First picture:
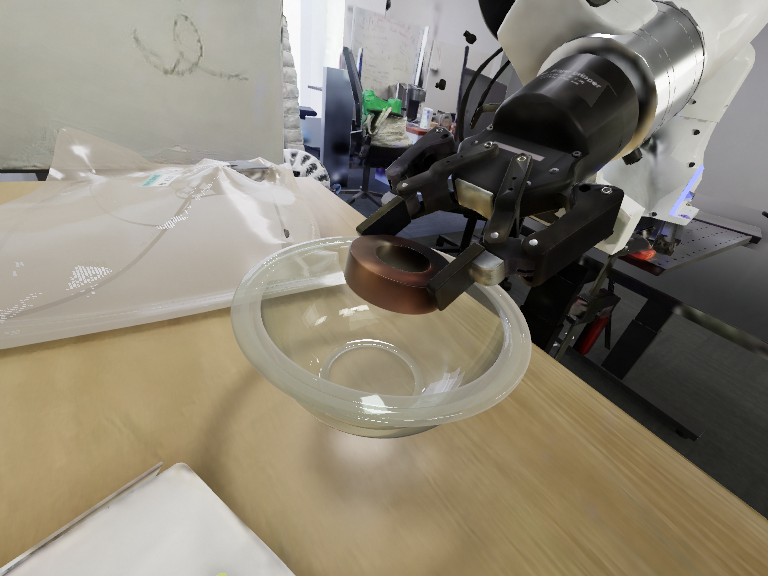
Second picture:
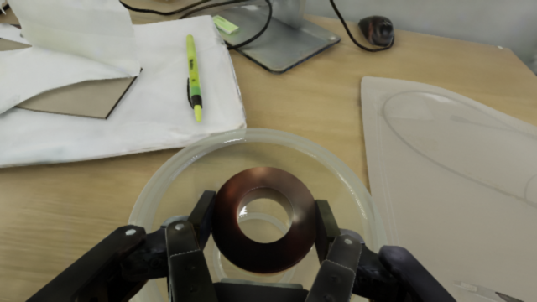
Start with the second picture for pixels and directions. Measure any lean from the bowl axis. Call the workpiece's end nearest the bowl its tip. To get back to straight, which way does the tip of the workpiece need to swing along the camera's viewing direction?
Toward the camera

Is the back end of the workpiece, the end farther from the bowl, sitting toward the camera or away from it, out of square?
Toward the camera

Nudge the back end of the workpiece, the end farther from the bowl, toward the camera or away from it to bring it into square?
Away from it

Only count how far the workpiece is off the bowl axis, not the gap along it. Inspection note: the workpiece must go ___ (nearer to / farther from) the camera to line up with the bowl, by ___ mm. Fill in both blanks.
Farther from, 6.2 mm

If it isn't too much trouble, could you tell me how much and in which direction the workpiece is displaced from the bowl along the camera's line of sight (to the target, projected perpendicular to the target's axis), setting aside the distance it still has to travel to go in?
6.2 mm toward the camera

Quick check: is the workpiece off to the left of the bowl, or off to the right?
It's off to the right.

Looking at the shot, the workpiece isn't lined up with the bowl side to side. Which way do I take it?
Left
